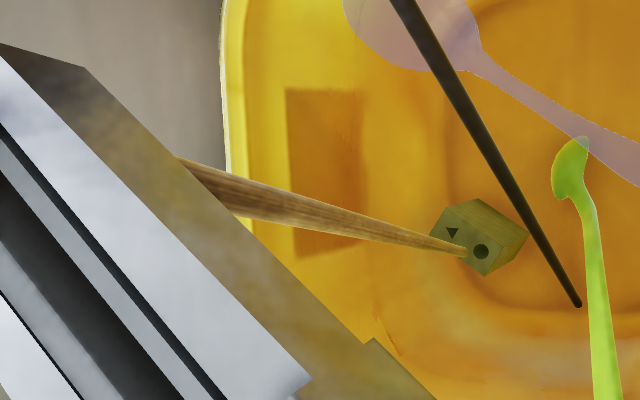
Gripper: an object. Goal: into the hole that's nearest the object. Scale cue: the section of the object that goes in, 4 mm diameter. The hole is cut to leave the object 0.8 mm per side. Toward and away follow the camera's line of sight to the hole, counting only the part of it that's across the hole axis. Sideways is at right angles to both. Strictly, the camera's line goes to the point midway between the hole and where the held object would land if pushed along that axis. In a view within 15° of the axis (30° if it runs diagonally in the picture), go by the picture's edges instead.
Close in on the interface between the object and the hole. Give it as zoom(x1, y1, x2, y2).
zoom(430, 190, 530, 290)
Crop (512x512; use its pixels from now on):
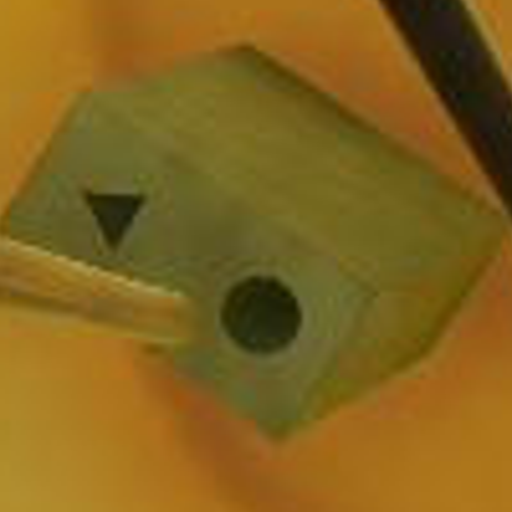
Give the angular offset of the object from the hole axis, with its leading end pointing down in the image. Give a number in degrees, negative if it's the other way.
+9
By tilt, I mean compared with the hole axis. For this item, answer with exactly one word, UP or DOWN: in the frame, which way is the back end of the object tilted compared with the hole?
UP
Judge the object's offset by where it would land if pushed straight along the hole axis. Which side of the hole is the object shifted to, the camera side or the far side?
The far side, 2 mm.
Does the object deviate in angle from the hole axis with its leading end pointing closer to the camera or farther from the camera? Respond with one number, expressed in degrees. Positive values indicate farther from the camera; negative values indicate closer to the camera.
+9
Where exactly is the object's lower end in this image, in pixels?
(175, 320)
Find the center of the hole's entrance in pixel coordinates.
(261, 316)
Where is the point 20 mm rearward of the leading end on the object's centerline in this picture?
(97, 301)
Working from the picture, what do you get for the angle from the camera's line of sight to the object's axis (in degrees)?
14
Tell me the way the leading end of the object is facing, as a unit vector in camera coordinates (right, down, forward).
[0.42, 0.13, 0.90]
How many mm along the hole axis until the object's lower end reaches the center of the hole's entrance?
9 mm
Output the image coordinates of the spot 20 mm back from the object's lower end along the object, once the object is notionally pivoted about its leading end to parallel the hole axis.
(74, 367)
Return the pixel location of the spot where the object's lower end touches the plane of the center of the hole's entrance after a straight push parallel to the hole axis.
(218, 300)
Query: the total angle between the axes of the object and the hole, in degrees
13
